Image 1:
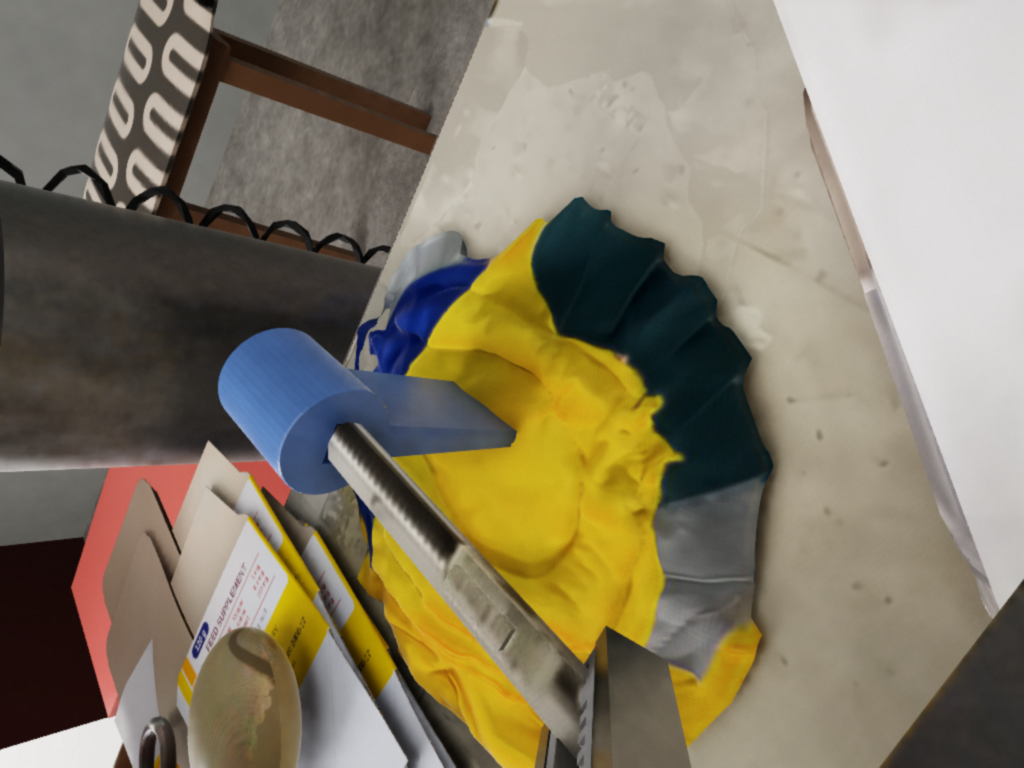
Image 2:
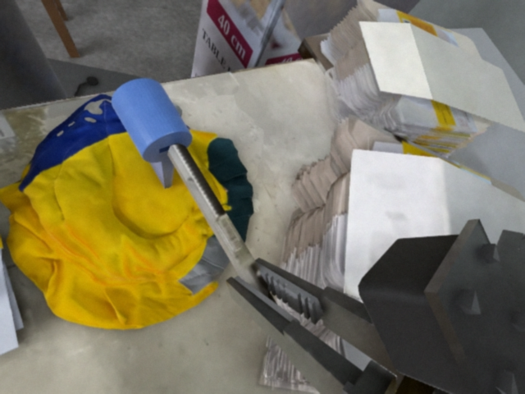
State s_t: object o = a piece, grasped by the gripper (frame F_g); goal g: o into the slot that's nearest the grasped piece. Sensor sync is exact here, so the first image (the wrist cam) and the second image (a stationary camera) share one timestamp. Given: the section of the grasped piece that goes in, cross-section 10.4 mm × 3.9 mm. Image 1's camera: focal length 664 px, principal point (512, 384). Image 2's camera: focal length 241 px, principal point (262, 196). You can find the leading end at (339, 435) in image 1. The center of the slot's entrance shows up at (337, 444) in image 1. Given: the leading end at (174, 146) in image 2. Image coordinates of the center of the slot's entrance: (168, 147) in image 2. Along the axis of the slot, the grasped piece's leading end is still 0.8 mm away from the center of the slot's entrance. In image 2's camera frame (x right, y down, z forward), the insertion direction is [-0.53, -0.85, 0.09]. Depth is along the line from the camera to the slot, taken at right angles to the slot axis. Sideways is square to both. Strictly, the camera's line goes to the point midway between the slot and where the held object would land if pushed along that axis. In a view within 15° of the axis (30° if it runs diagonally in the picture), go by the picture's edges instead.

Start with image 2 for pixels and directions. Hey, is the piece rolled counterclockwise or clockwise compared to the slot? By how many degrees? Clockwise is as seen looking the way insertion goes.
clockwise, 8°
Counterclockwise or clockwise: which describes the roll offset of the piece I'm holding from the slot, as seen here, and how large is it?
Clockwise, 8°.
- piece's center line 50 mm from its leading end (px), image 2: (219, 221)
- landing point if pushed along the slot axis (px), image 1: (337, 433)
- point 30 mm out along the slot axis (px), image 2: (195, 192)
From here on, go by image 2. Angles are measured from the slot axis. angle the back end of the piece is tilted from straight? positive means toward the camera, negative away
+3°
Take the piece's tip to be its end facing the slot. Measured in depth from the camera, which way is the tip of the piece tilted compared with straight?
Away from the camera
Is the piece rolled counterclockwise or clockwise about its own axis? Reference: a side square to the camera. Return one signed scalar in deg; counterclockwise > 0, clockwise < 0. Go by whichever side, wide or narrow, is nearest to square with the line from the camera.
-24
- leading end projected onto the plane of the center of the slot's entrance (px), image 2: (173, 145)
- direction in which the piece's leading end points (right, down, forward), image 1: [-0.62, -0.48, 0.62]
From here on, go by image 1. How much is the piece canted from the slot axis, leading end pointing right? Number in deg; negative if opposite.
2
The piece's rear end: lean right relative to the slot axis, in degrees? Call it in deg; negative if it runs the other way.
-2
